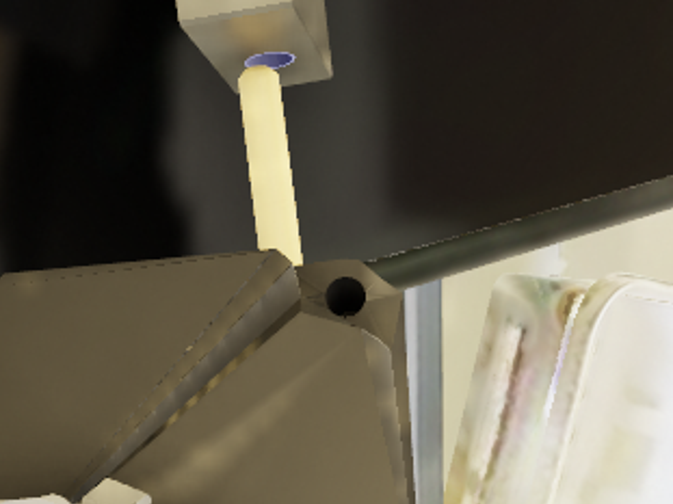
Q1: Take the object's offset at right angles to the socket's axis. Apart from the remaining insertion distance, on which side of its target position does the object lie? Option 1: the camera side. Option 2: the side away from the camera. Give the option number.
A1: 1
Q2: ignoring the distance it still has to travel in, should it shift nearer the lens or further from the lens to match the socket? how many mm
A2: further from the lens, 3.3 mm
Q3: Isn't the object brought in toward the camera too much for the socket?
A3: Yes
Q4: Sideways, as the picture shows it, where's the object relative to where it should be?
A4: Too far left
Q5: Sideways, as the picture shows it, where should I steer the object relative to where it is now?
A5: Further right
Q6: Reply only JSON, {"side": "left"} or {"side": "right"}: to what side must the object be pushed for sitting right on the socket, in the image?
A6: {"side": "right"}
